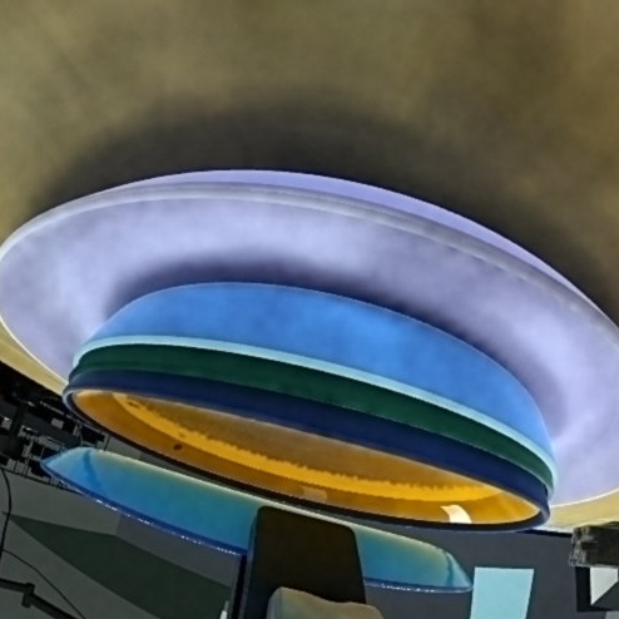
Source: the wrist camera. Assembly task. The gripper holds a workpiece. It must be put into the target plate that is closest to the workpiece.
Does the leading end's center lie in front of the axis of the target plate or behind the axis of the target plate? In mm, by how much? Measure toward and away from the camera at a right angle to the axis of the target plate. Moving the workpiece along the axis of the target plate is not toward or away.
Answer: Hard to tell from this view: somewhere between 11.0 mm behind and 31.0 mm behind. A closer look or another angle would help.
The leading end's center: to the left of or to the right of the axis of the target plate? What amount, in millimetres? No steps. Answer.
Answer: 11.2 mm left
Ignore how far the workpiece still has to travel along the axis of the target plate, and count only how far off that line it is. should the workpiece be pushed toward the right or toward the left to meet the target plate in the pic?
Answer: toward the right
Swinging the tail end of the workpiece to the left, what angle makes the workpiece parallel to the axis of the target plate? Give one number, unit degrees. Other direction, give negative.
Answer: 0
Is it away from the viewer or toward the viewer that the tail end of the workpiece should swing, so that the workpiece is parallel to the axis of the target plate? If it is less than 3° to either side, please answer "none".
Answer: none
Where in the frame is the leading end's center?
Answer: (263, 506)
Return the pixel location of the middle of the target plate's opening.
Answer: (298, 485)
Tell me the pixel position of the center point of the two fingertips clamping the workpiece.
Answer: (292, 537)
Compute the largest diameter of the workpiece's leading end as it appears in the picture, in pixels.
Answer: 366
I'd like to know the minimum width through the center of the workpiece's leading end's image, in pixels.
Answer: 20
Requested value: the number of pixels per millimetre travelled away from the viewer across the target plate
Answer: 0.3
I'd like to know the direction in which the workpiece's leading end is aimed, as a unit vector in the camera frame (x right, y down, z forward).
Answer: [0.27, -0.90, 0.34]
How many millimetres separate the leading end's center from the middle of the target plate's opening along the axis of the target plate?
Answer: 11.0 mm
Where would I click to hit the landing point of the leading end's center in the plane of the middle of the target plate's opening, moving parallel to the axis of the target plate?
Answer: (270, 481)
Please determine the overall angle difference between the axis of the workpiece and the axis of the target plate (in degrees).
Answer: 1
